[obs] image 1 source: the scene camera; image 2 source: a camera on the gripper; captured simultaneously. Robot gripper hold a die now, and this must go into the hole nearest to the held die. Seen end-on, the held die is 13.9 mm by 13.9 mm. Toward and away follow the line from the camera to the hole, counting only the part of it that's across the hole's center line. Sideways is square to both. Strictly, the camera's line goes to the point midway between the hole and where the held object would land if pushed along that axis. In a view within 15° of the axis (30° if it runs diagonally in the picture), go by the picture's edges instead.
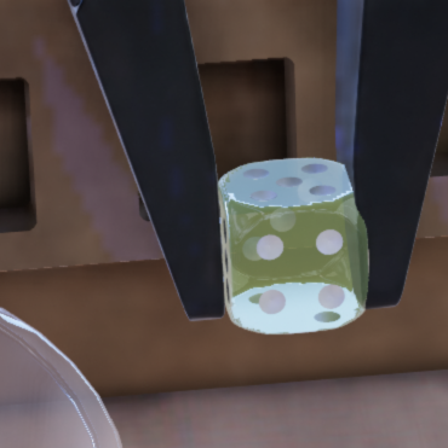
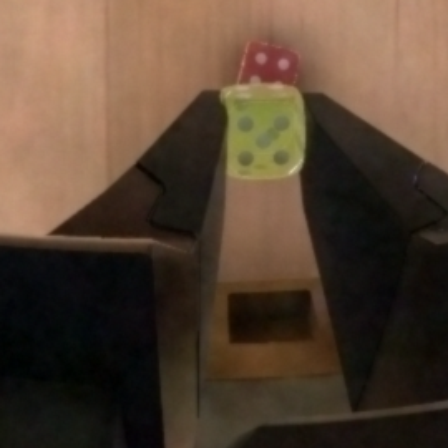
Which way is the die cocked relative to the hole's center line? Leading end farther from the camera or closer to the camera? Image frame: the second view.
Closer
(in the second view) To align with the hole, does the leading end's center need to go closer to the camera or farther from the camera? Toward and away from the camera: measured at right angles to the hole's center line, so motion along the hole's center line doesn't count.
Farther
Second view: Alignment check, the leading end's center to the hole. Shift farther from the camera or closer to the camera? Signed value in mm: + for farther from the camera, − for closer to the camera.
2.5
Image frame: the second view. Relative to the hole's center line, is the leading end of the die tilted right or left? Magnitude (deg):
1° left
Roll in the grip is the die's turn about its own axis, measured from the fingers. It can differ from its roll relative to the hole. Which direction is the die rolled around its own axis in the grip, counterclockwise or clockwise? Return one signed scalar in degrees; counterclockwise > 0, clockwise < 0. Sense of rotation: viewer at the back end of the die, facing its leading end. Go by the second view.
-1
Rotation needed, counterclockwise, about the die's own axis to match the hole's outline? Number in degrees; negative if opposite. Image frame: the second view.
-1
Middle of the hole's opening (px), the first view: (216, 139)
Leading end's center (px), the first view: (282, 219)
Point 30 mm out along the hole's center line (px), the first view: (253, 227)
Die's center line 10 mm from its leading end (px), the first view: (295, 257)
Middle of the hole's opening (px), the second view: (272, 315)
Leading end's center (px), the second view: (260, 166)
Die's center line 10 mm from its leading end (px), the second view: (260, 112)
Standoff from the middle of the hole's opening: 35.1 mm
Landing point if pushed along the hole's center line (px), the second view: (260, 322)
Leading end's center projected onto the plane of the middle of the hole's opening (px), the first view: (237, 118)
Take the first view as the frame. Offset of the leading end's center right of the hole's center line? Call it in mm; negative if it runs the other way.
3.1
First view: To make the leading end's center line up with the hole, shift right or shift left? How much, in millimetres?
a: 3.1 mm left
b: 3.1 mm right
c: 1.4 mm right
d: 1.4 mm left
a
